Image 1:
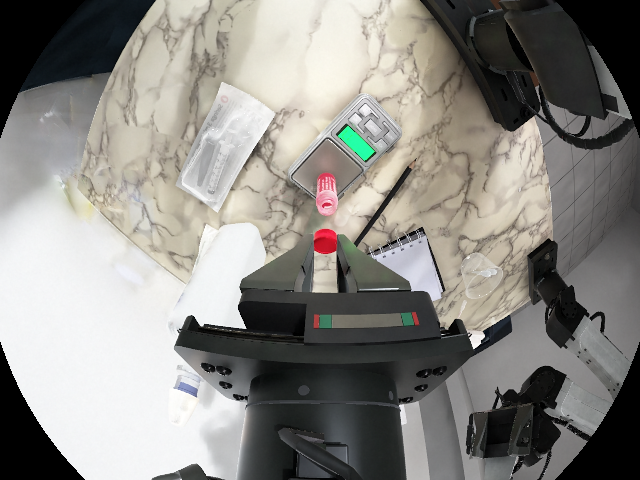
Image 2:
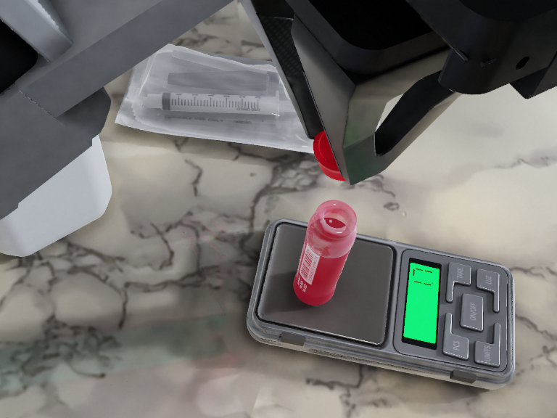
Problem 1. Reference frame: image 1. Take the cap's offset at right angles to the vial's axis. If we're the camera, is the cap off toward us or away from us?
away from us
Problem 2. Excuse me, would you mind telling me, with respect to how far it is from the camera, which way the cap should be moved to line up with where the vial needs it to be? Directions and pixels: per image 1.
Nearer the camera
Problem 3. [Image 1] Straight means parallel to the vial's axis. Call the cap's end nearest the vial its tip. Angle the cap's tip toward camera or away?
away
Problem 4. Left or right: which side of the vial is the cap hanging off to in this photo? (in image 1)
left
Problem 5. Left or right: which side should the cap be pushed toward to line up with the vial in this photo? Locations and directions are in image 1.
right
